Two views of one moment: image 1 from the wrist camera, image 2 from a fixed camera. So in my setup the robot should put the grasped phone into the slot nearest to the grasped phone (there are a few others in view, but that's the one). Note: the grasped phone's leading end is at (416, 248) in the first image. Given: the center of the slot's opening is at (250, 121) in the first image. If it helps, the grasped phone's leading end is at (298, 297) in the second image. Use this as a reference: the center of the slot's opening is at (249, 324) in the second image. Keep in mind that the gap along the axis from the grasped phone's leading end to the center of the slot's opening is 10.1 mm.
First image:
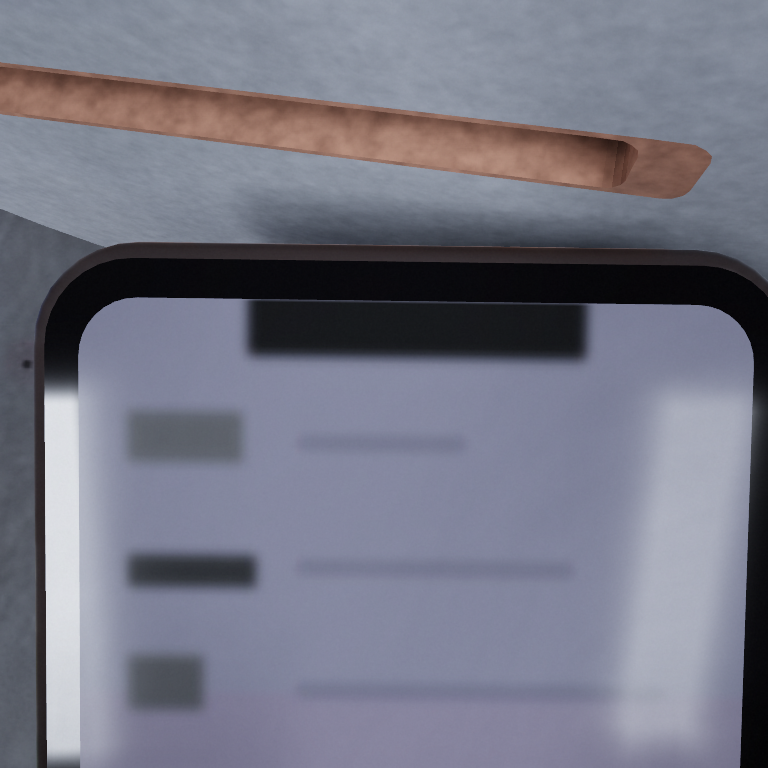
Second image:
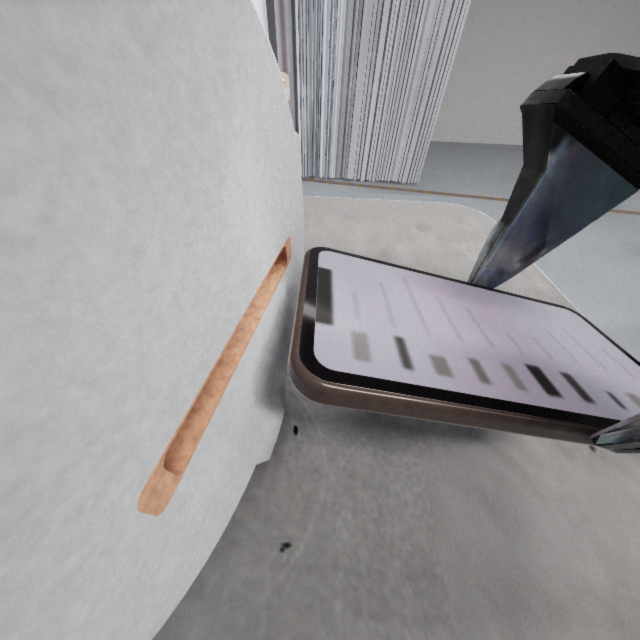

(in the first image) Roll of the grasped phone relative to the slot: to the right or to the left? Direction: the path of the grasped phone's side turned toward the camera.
Right
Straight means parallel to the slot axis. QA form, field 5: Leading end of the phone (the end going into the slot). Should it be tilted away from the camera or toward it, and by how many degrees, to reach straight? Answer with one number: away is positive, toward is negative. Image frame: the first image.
10°
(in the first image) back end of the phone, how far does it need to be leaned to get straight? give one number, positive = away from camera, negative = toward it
-10°
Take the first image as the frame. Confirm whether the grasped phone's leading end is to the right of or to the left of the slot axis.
Right
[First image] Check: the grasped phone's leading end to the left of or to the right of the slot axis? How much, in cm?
Right, 2.03 cm
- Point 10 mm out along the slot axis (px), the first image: (230, 207)
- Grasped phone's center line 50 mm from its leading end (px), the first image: (409, 702)
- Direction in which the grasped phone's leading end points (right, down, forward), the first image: [0.01, -1.00, -0.04]
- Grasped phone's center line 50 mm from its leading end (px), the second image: (421, 323)
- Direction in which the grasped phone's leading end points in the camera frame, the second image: [-0.97, -0.20, -0.14]
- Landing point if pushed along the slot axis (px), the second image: (271, 293)
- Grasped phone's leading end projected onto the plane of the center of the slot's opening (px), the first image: (432, 162)
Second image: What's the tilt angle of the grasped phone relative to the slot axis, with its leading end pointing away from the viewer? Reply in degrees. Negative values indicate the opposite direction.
-15
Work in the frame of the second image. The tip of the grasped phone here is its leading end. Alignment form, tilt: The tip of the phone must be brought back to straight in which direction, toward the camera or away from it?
The tip must be brought back 15° away from the camera.
